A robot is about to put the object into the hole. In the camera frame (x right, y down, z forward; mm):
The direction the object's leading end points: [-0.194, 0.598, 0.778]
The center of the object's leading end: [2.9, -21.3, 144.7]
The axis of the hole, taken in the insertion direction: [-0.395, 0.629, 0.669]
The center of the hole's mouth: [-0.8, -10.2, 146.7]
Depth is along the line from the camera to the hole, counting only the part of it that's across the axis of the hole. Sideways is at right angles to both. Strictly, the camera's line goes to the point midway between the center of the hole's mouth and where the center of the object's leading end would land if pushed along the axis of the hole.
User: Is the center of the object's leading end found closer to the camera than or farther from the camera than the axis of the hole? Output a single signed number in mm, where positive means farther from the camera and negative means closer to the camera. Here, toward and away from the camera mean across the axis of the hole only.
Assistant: 6.2

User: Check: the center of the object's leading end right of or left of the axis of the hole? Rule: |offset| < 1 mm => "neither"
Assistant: Left

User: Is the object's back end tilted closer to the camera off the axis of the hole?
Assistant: Yes

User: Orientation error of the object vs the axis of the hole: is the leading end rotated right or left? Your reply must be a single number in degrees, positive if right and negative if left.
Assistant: 9
